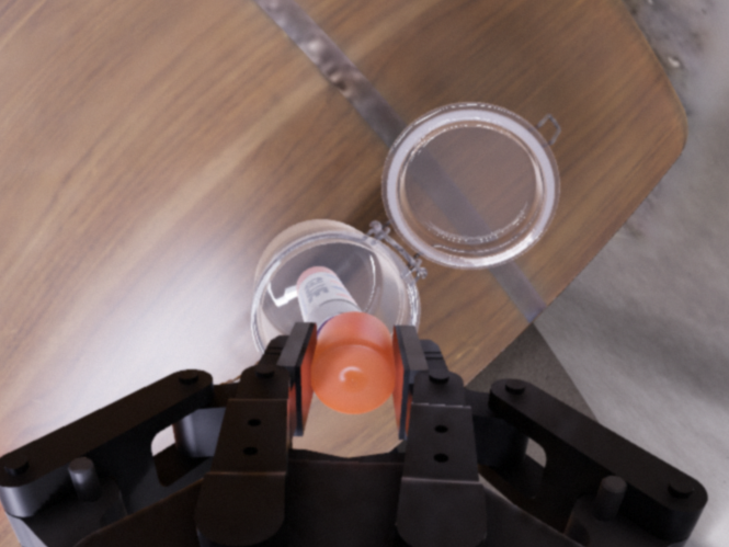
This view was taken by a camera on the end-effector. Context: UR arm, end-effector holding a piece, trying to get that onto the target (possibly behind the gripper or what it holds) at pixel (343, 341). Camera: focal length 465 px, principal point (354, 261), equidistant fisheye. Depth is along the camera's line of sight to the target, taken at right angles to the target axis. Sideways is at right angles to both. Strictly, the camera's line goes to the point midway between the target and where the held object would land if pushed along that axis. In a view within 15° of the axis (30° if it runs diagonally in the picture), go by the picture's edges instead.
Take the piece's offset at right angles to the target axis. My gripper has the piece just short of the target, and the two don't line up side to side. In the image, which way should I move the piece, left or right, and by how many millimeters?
Left, 3 mm
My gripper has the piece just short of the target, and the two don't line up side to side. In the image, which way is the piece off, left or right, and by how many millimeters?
Right, 3 mm
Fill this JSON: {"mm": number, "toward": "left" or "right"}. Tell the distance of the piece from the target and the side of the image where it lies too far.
{"mm": 3, "toward": "right"}
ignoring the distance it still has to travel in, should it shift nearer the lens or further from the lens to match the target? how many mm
further from the lens, 5 mm
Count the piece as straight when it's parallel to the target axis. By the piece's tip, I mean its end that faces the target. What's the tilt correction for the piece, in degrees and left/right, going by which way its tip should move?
12° left
